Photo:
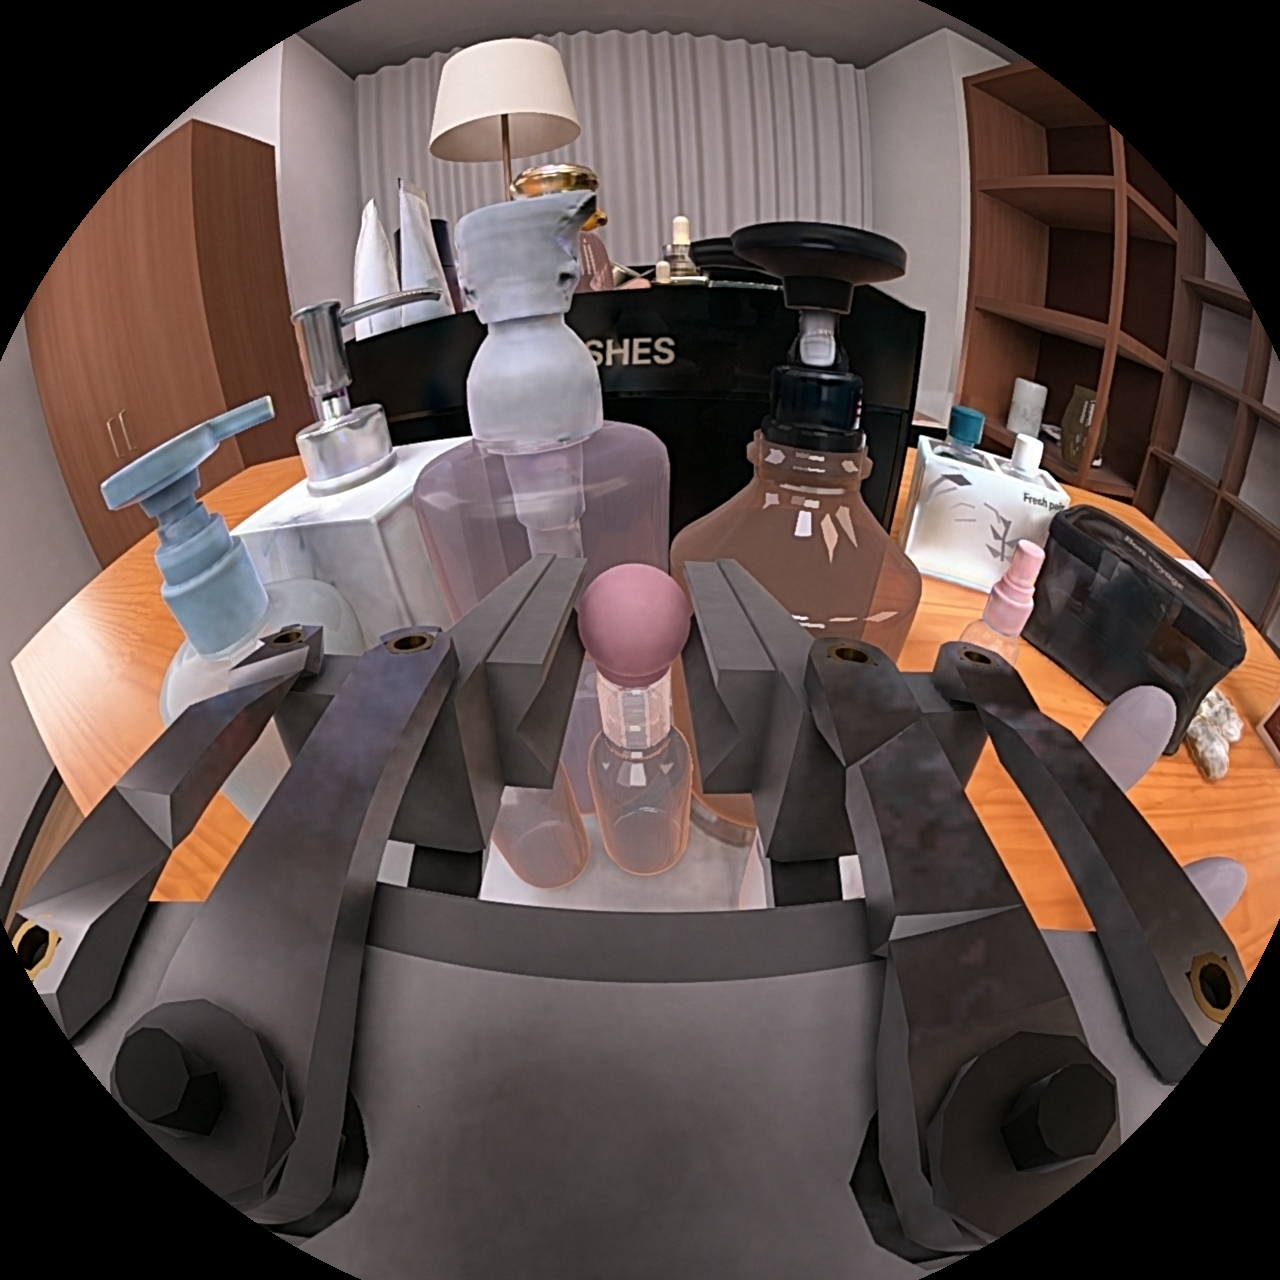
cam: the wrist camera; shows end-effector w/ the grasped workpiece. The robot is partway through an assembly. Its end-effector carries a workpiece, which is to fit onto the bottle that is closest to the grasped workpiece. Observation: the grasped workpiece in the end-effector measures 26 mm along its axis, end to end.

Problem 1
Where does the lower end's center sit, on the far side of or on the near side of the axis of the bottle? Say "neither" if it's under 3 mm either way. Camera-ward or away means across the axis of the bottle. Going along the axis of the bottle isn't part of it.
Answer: neither
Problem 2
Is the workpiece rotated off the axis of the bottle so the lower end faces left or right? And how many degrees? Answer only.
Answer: Left, 4°
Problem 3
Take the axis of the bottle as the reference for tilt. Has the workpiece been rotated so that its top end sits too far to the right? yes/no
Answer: yes
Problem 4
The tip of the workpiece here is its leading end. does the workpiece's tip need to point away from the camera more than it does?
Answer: no
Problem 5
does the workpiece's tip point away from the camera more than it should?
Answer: yes
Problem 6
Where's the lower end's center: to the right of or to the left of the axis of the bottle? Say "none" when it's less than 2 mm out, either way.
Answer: none
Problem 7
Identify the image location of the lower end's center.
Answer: (633, 656)
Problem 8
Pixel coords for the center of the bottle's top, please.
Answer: (633, 668)
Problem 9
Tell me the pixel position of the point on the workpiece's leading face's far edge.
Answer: (631, 627)
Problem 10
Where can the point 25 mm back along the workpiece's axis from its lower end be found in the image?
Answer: (635, 580)
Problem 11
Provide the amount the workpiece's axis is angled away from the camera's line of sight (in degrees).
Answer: 39°
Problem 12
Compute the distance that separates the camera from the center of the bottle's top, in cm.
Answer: 11.8 cm
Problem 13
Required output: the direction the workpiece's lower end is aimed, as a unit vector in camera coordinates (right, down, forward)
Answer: [-0.03, 0.66, 0.75]
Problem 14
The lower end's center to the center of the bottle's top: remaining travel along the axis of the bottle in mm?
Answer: 2.0 mm
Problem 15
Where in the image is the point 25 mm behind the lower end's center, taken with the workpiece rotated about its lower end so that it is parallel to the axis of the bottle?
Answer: (626, 568)
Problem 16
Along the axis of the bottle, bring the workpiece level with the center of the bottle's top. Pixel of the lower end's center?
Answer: (633, 662)
